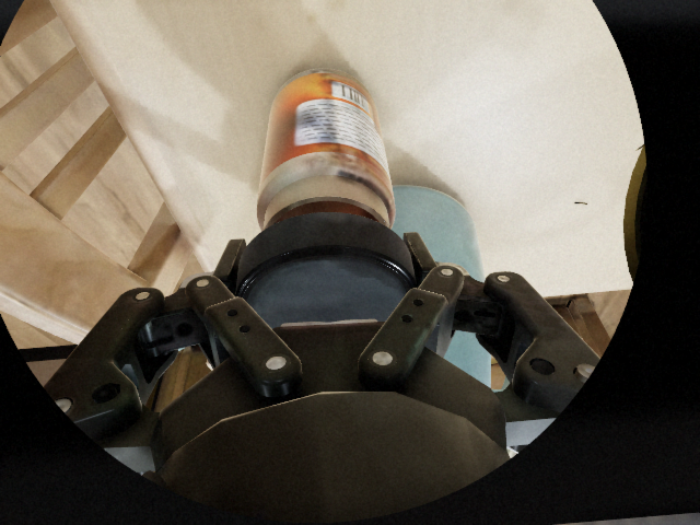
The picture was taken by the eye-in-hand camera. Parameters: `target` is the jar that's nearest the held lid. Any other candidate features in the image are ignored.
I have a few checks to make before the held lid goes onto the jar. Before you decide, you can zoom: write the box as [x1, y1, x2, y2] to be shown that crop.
[170, 40, 500, 370]
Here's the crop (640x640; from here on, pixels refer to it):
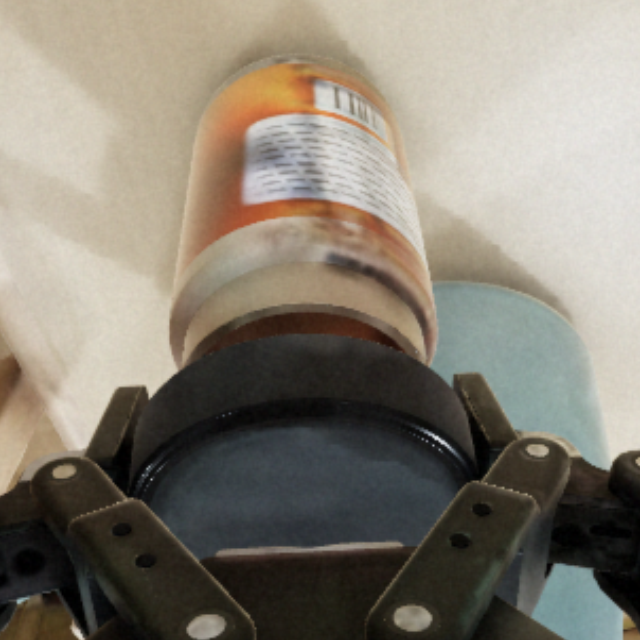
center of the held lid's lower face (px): (304, 456)
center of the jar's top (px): (306, 400)
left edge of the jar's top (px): (178, 402)
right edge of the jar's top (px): (431, 397)
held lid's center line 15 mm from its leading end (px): (307, 511)
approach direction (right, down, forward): [-0.05, -0.76, 0.65]
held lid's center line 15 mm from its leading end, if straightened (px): (305, 511)
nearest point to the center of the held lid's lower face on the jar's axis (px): (308, 495)
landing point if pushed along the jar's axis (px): (302, 359)
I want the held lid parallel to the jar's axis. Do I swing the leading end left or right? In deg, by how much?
right, 1 deg
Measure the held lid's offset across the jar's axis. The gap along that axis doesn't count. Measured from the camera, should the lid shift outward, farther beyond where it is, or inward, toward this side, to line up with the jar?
Outward
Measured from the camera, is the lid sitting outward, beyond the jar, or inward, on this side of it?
Inward
